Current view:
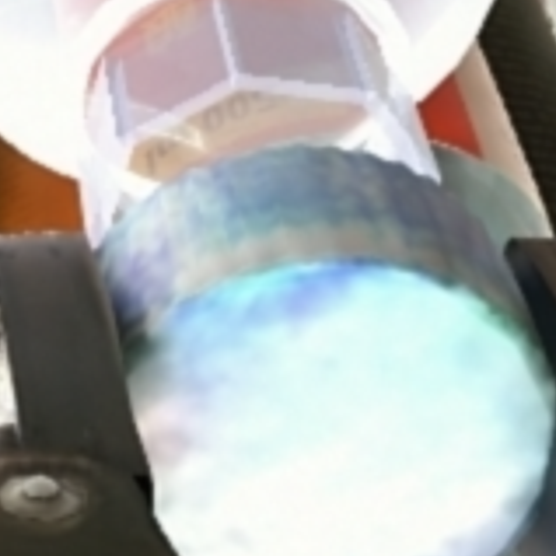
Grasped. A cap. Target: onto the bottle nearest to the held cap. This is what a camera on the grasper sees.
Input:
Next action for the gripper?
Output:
Swing the cap's rear end 7 degrees further from the camera, pivoting on its leading end. Then push it straight on.
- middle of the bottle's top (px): (262, 210)
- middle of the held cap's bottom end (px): (287, 333)
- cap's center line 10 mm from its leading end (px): (311, 419)
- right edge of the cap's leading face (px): (513, 283)
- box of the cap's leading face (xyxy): [62, 141, 515, 509]
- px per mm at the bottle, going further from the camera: 9.6
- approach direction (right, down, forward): [0.00, -0.55, 0.84]
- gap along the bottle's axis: 13.8 mm
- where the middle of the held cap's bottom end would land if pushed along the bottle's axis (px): (258, 210)
